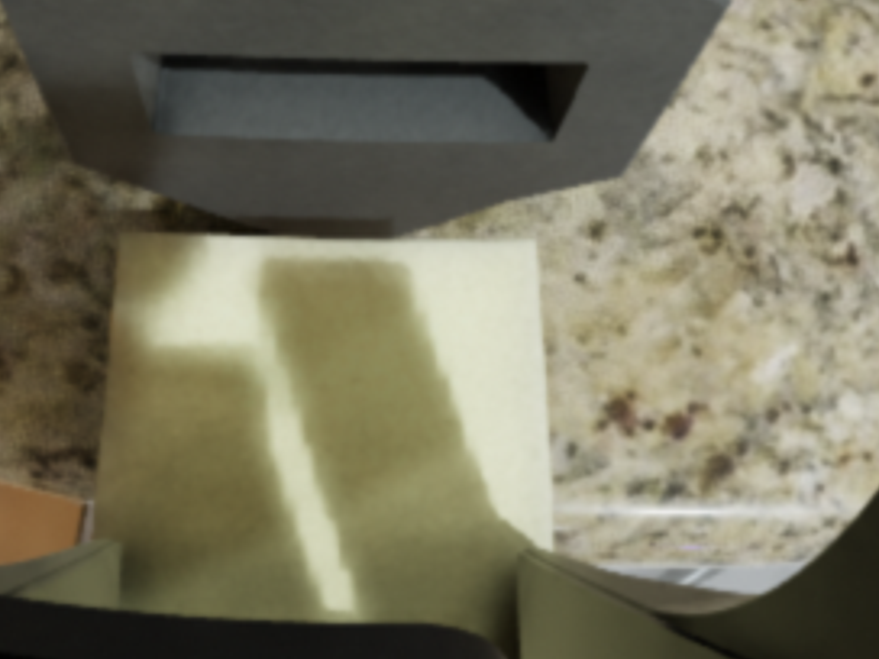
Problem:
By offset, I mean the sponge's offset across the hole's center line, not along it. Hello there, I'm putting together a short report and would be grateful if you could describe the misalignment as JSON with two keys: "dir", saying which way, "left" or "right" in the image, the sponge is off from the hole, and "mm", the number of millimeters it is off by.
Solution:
{"dir": "left", "mm": 4.7}

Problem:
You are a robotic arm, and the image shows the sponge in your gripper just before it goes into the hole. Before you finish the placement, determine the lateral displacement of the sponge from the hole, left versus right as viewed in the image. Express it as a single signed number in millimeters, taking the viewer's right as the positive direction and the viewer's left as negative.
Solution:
-4.7 mm

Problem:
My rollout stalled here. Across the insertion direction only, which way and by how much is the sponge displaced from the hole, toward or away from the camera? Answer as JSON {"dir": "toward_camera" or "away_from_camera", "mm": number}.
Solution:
{"dir": "away_from_camera", "mm": 15.7}

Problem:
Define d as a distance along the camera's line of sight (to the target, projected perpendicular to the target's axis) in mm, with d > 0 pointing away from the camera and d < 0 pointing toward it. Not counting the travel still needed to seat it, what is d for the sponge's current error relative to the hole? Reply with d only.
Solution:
15.7

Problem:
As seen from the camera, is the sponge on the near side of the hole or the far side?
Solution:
far
